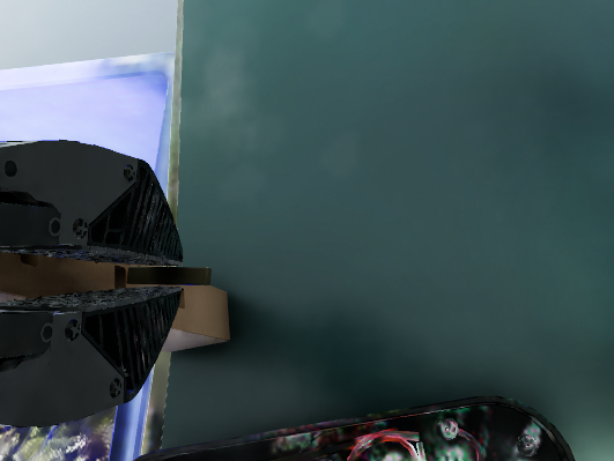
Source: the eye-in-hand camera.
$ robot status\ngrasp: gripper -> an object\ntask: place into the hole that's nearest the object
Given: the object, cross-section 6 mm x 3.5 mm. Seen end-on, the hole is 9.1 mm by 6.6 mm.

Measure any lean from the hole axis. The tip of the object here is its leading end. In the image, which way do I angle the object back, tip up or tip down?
Tip down
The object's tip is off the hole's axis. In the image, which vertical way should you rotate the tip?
Down
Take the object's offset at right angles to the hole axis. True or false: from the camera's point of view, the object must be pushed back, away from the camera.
True
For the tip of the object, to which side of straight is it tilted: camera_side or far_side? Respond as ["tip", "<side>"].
["tip", "far_side"]
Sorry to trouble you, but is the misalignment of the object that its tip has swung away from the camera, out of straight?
Yes
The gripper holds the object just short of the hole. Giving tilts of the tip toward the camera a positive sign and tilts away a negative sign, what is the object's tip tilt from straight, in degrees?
-2°
